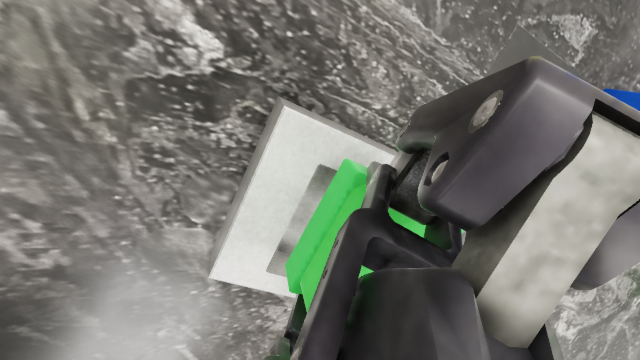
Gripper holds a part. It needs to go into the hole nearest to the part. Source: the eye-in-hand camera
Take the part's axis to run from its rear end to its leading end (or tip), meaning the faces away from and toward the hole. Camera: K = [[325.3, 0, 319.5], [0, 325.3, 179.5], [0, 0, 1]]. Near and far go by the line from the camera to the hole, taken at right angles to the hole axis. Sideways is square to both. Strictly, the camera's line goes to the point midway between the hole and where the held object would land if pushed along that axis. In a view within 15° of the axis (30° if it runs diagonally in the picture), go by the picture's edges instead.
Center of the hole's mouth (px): (319, 229)
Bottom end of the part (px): (340, 225)
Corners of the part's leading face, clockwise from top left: (344, 156), (398, 181), (336, 282), (283, 266)
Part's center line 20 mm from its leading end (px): (352, 248)
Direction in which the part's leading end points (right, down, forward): [-0.21, -0.39, 0.90]
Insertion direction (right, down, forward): [-0.21, -0.38, 0.90]
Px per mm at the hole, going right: 2.0

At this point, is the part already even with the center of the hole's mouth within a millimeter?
No
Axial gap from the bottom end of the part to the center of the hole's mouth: 7.3 mm
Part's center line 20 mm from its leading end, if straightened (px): (352, 248)
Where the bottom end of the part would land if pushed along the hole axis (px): (336, 217)

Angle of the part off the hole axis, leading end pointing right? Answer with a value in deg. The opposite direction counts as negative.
0

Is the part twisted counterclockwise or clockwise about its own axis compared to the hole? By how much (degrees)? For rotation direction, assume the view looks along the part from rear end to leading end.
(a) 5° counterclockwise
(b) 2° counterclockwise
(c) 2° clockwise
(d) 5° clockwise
c

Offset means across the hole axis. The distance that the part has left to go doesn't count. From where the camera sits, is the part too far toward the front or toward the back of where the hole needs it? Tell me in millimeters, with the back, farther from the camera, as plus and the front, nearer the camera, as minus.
-2.3 mm

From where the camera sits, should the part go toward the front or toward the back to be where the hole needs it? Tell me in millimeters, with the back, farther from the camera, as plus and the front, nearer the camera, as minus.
+2.3 mm
